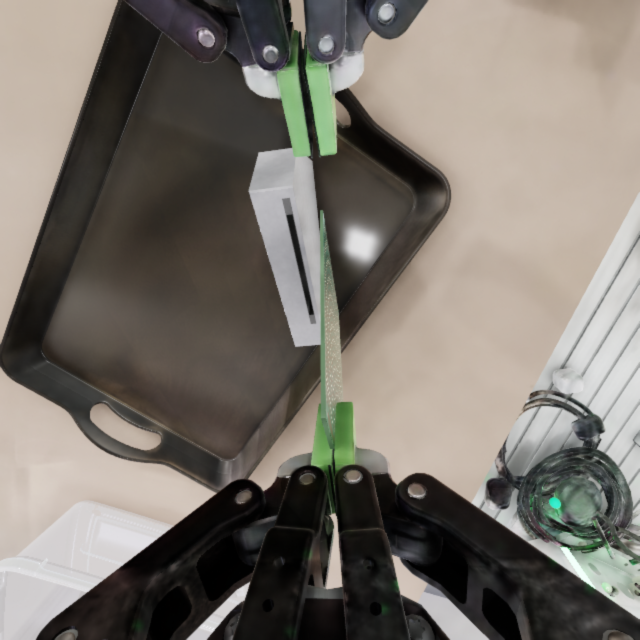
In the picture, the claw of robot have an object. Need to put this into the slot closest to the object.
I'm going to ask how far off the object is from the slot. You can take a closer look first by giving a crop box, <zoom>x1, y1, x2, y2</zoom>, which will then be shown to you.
<zoom>120, 110, 470, 460</zoom>
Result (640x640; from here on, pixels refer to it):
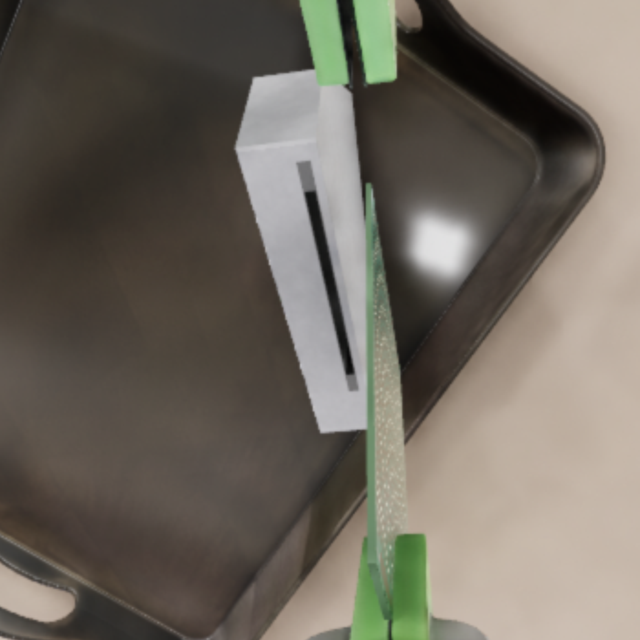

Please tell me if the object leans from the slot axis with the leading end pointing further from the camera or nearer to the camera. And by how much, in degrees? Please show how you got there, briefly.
If it were straight, the object would be seen about 40° from end-on
It's seen about 39° from end-on
Its rear end leans 40 - 39 = 1° nearer to the camera, so its leading end points further from the camera
So: Further, 1 degree

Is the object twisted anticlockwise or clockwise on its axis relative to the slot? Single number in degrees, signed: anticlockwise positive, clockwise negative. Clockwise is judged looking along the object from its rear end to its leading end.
1

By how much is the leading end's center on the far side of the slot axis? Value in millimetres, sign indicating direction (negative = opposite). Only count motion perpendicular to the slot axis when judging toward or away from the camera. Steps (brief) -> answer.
Leading end at [385, 290], slot at [332, 295]
Gap along the axis ≈ 5.2 mm
Pushed straight in, it lands at [384, 280]
Its miss has a component of 15.5 px nearer to the camera
Scale that way ≈ 2.26 px/mm
Offset = 15.5 / 2.26 = 6.9 mm
So: -6.9

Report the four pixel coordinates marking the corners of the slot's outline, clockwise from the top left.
[304, 191], [315, 190], [354, 374], [346, 374]

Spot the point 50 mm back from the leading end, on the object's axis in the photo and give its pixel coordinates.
[389, 402]

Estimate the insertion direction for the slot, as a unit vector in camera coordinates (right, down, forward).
[0.00, -0.74, 0.67]

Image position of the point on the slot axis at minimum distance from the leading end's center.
[332, 305]
